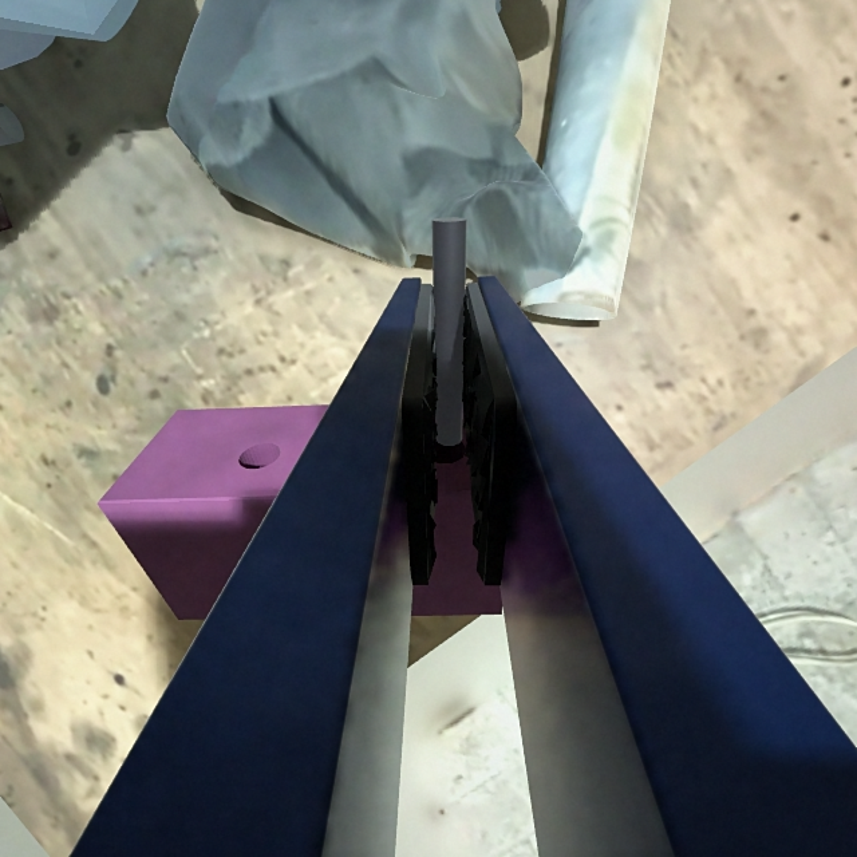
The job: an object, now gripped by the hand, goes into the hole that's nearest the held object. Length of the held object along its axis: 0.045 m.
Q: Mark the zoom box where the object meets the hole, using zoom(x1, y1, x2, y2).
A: zoom(360, 290, 590, 520)
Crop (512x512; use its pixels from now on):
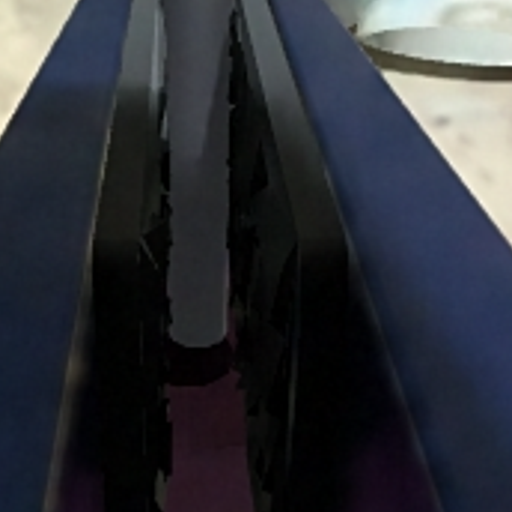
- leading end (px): (197, 331)
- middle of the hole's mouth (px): (189, 356)
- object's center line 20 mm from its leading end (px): (197, 146)
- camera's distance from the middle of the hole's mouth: 9.7 cm
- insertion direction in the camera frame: [0.05, 0.81, 0.59]
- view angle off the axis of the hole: 51 deg
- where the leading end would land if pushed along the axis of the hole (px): (197, 336)
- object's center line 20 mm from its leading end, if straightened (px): (192, 152)
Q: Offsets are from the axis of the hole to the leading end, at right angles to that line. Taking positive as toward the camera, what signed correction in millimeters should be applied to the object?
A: +3 mm
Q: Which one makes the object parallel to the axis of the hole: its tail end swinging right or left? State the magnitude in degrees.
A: 1 deg left
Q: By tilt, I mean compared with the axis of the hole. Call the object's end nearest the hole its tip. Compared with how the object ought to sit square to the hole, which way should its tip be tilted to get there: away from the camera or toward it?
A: Away from the camera
